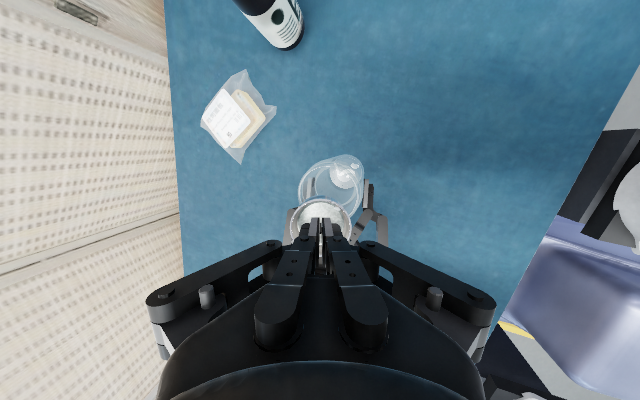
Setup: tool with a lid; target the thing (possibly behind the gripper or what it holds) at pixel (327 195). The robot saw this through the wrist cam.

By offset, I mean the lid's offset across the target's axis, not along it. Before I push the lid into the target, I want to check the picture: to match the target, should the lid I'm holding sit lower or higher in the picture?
higher
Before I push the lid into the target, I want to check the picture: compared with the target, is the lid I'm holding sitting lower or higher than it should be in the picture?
lower
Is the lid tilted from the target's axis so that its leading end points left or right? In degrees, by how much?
left, 12°
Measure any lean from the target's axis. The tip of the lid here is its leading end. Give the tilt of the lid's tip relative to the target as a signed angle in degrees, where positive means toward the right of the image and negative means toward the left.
-12°
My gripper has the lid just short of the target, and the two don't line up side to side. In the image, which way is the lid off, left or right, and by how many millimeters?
Left, 3.4 mm
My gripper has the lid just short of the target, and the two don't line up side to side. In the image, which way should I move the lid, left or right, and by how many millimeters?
Right, 3.4 mm
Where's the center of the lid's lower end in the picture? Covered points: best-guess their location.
[320, 219]
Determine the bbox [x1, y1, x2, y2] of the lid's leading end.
[295, 194, 346, 243]
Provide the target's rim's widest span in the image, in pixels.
56 px
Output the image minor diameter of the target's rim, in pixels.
53 px
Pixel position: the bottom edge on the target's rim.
[327, 221]
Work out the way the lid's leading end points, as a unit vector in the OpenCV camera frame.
[0.01, -0.25, 0.97]
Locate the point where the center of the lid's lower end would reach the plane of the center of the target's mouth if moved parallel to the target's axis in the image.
[324, 214]
